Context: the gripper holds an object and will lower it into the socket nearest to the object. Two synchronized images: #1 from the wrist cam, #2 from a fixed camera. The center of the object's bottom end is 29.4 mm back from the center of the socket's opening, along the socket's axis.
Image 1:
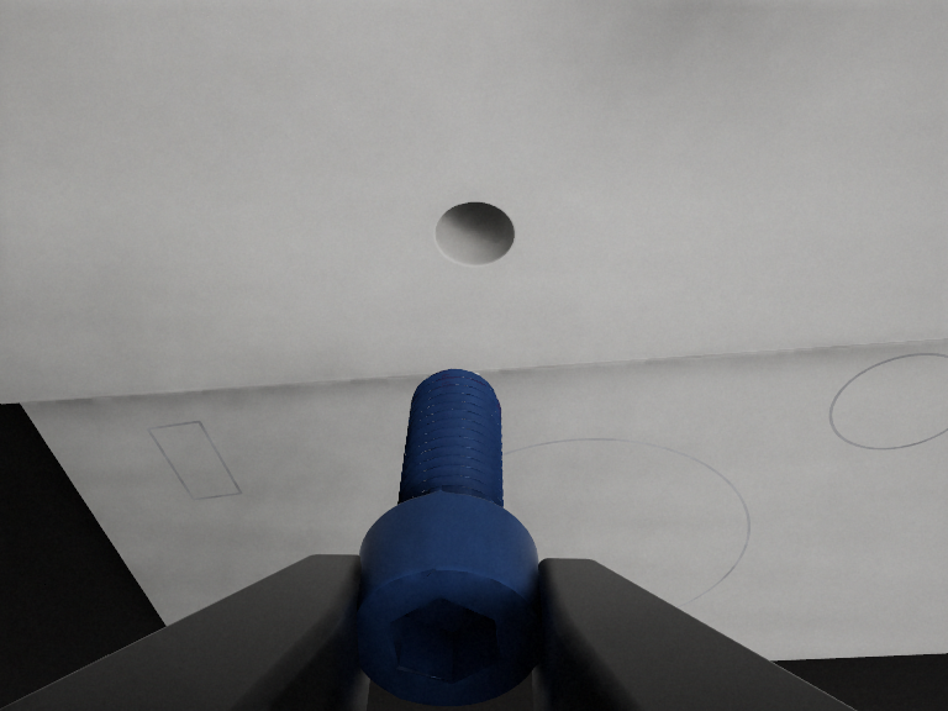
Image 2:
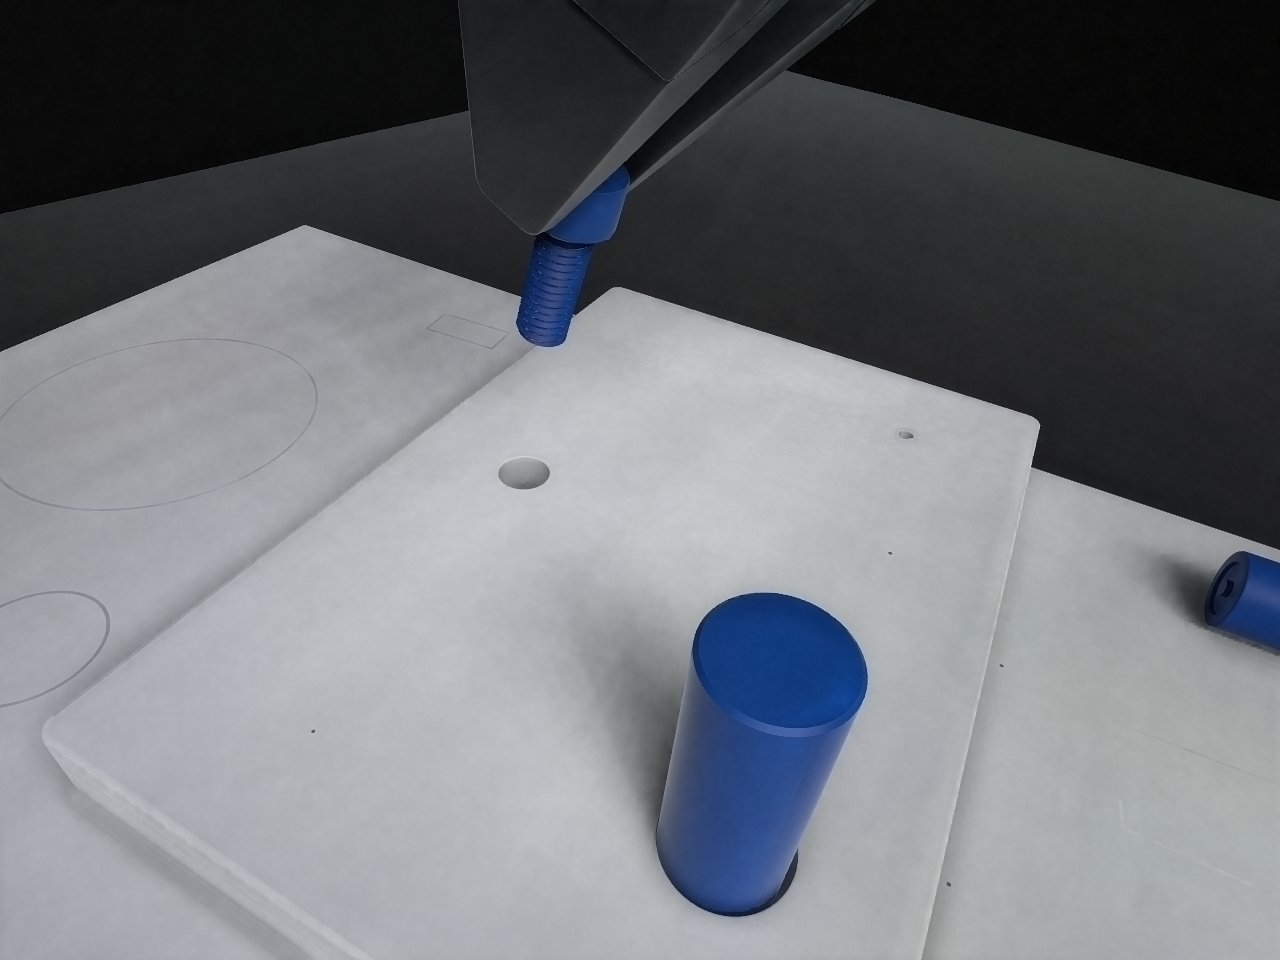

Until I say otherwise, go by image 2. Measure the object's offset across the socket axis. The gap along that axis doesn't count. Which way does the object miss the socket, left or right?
right
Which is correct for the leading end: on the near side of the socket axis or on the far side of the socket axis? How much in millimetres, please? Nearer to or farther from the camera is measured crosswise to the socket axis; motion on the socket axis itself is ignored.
0.6 mm to the near side
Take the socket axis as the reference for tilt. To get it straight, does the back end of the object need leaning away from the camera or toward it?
Away from the camera
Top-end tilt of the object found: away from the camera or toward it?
The top end is tilted 10° toward the camera.
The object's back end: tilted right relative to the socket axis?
Yes
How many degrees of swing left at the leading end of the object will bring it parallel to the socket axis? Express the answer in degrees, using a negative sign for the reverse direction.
-11
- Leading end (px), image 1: (455, 407)
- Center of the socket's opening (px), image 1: (474, 235)
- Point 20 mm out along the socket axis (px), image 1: (473, 356)
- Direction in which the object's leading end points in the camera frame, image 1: [0.00, -0.50, 0.86]
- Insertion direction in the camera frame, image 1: [0.01, -0.70, 0.71]
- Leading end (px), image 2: (541, 330)
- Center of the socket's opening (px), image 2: (524, 472)
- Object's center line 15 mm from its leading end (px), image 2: (561, 249)
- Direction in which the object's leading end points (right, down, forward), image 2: [-0.28, 0.64, 0.72]
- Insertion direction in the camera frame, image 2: [-0.08, 0.76, 0.64]
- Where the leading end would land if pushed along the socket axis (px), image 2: (541, 474)
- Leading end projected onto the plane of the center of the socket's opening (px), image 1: (460, 215)
